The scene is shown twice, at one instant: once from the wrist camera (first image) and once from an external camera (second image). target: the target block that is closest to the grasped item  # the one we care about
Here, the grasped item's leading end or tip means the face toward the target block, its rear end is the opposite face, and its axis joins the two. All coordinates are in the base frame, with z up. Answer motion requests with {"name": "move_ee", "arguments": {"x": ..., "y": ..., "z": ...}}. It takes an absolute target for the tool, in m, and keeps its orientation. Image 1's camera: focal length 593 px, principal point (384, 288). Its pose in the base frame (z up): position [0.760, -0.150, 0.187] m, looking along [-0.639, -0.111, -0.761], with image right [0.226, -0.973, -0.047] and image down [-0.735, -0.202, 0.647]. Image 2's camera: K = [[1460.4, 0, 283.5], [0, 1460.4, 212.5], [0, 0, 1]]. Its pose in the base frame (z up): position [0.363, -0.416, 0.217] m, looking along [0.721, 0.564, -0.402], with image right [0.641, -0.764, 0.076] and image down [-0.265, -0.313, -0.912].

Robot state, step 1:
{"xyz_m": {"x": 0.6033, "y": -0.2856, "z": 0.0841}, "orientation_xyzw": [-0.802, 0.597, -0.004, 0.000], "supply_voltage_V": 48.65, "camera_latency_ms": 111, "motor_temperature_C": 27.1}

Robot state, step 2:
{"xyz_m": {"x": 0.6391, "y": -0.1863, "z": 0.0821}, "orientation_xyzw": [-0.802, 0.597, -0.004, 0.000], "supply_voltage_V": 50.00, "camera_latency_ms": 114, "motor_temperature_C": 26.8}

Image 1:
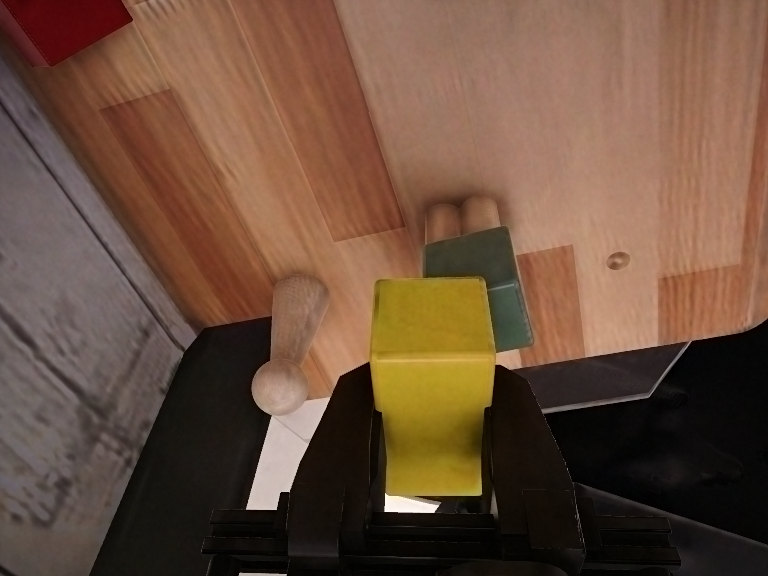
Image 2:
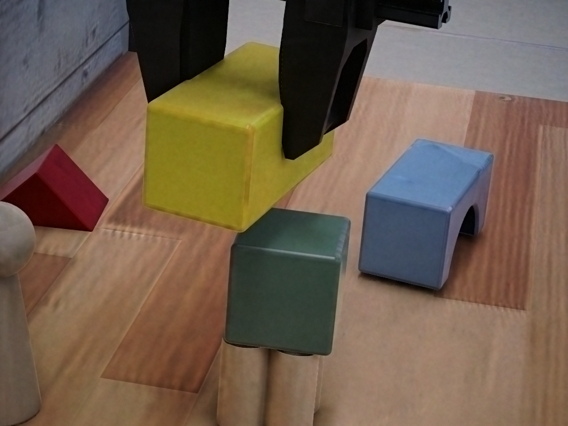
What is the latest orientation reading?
[-0.802, 0.597, -0.004, 0.000]
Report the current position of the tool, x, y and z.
{"x": 0.6391, "y": -0.1863, "z": 0.0821}
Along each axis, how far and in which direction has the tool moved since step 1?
{"x": 0.0358, "y": 0.0993, "z": -0.0020}
